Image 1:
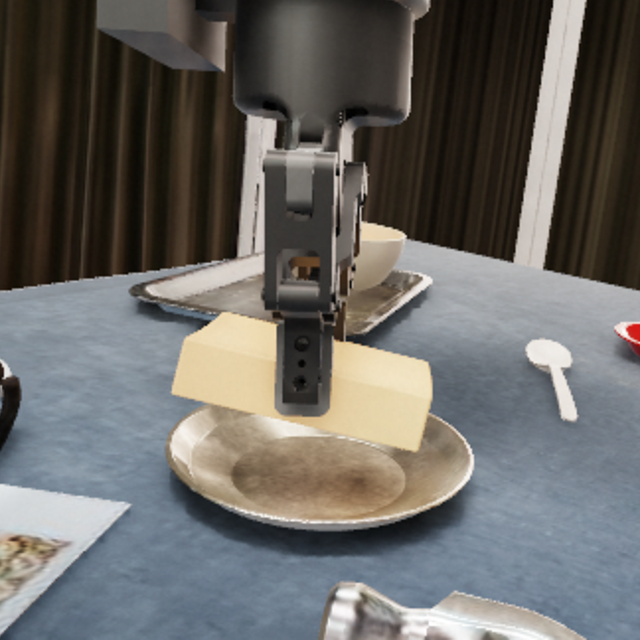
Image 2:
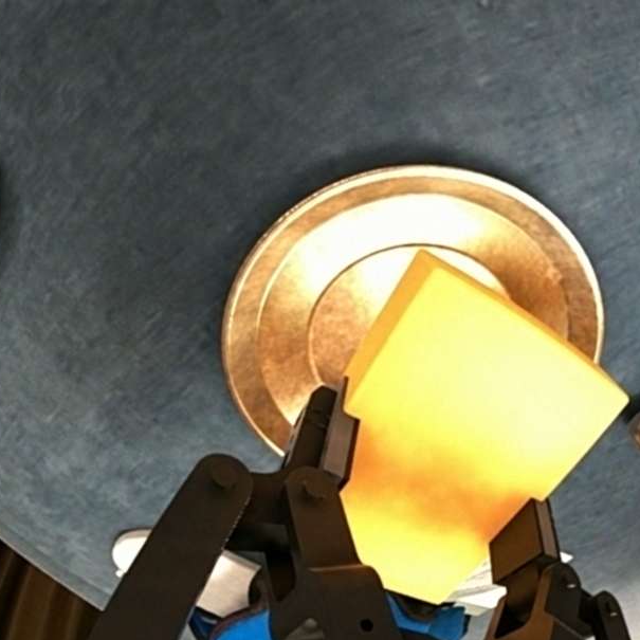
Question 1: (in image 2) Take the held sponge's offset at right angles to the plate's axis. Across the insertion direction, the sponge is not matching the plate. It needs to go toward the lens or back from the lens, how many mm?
Toward the lens, 12 mm.
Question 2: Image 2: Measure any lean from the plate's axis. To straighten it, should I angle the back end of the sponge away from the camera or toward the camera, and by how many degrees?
Away from the camera, 10 degrees
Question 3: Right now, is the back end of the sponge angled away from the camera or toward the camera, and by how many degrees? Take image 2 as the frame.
Toward the camera, 10 degrees
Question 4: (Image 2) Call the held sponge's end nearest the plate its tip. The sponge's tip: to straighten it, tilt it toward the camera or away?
Toward, by 10°.
